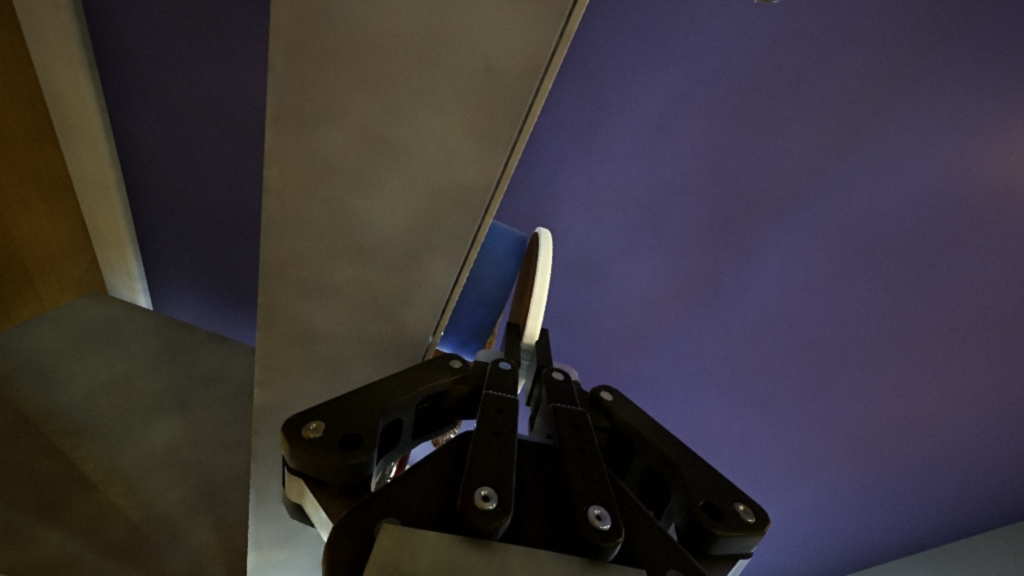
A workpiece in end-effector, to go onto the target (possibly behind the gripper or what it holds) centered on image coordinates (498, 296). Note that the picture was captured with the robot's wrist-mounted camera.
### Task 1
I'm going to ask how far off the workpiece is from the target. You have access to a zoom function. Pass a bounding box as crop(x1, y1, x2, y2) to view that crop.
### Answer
crop(340, 180, 690, 530)
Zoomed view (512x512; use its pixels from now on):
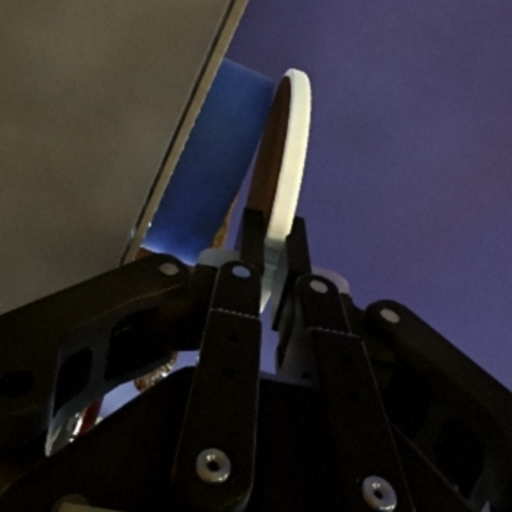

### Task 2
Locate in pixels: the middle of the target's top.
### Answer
[232, 170]

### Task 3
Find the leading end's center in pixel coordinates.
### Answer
[258, 189]

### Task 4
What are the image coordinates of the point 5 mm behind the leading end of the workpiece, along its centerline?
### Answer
[269, 192]

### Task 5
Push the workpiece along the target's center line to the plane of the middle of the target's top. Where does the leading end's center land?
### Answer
[235, 180]

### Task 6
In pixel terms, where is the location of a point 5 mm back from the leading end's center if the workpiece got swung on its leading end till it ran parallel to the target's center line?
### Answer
[269, 194]

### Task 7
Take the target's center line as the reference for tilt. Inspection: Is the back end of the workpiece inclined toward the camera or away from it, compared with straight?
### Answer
The back end is inclined 4.7° toward the camera.

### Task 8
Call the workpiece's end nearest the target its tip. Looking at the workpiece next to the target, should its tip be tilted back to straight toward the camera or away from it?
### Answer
Its tip should be tilted back toward the camera.

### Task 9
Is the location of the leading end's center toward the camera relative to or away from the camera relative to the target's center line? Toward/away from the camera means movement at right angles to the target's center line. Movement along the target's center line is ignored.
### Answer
toward

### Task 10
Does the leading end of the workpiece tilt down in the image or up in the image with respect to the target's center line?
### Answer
down

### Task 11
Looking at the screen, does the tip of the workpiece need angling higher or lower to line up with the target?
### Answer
Higher

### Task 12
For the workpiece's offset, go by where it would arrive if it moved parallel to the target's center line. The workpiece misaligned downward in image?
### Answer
Yes
